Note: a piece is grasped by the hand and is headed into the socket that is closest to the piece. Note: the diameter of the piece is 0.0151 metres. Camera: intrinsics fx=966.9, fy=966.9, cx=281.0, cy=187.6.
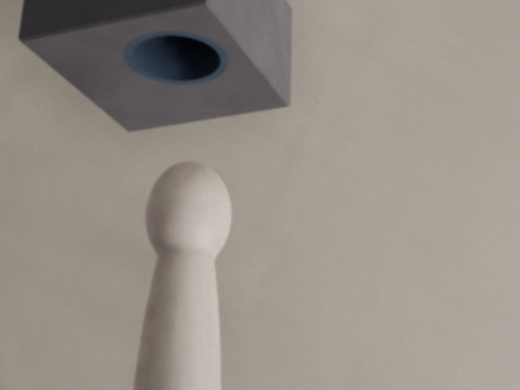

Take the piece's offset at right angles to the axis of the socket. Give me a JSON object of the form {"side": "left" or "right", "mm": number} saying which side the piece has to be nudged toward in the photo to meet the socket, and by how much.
{"side": "left", "mm": 4}
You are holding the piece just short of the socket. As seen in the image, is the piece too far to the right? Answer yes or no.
Yes
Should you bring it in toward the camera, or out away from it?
Out away from it
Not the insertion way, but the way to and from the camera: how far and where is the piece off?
3 mm too close to the camera
